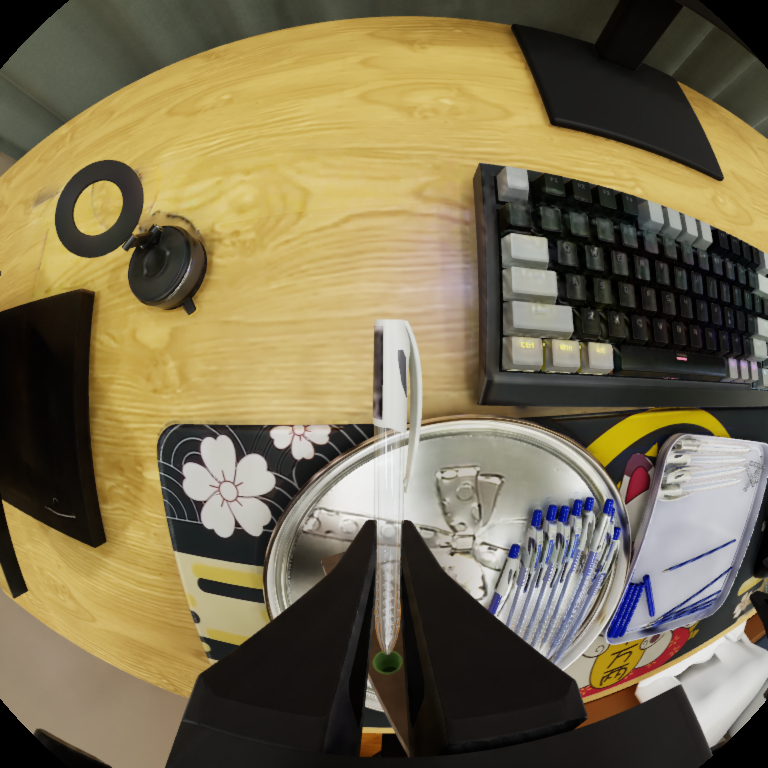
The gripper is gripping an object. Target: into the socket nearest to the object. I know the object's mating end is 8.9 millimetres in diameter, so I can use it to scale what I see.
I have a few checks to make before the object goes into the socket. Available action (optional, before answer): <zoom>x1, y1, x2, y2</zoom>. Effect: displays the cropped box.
<zoom>340, 610, 440, 710</zoom>
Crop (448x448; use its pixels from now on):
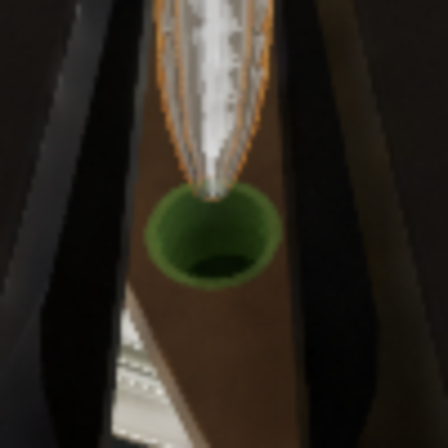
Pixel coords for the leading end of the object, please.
x=211, y=187
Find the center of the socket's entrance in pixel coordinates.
x=213, y=232
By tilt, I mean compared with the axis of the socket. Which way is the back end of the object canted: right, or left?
It's canted right.
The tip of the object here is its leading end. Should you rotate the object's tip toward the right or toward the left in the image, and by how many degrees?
Toward the right, 6°
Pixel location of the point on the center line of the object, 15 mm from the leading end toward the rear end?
x=212, y=96
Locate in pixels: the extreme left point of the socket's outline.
x=157, y=241
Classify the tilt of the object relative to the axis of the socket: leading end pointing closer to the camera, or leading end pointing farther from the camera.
Closer
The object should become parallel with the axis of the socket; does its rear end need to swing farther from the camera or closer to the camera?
Closer
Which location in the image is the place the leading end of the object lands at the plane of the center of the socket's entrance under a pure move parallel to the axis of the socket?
x=211, y=190
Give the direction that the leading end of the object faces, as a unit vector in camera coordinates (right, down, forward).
[0.00, 0.98, 0.18]
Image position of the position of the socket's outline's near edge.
x=223, y=278
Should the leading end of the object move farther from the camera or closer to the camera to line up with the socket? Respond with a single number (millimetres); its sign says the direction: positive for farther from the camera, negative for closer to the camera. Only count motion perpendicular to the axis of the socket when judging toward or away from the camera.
-4.7
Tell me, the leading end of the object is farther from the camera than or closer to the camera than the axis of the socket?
Farther
